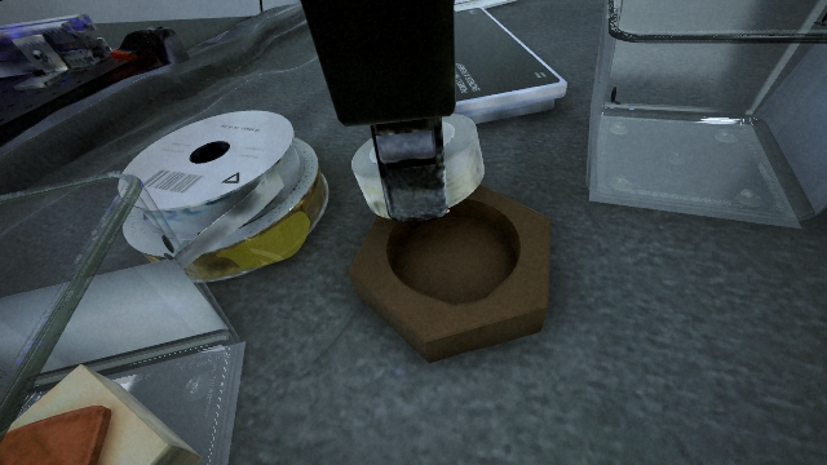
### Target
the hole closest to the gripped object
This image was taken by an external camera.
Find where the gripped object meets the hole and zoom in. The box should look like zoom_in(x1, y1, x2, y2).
zoom_in(240, 60, 520, 340)
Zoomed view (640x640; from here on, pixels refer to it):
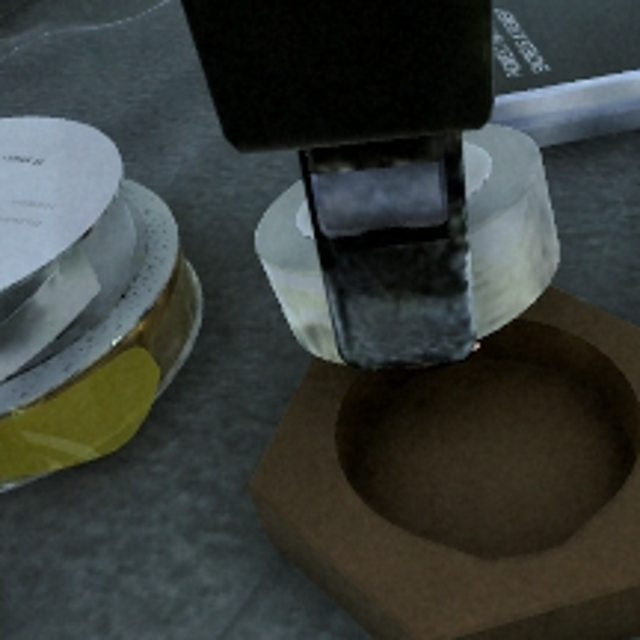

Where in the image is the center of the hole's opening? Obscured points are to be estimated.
[485, 421]

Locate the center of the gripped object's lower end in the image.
[422, 283]

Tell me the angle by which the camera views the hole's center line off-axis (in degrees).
42

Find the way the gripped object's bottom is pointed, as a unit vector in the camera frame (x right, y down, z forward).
[0.29, 0.76, 0.58]

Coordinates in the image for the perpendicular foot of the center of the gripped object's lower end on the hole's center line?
[483, 380]

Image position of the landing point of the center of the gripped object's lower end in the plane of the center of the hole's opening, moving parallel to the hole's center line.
[427, 323]

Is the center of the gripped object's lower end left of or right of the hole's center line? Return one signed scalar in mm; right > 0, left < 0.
-9.2

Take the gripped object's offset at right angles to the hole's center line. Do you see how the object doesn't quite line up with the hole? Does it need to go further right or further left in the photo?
It needs to go further right.

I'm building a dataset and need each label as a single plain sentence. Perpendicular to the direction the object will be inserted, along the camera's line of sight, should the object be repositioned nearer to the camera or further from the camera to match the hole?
It should be repositioned nearer to the camera.

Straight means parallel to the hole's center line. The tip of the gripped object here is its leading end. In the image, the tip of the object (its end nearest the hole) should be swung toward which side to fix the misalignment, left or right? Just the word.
left

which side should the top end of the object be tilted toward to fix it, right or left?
right

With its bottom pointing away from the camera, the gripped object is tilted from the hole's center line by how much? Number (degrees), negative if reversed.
-9
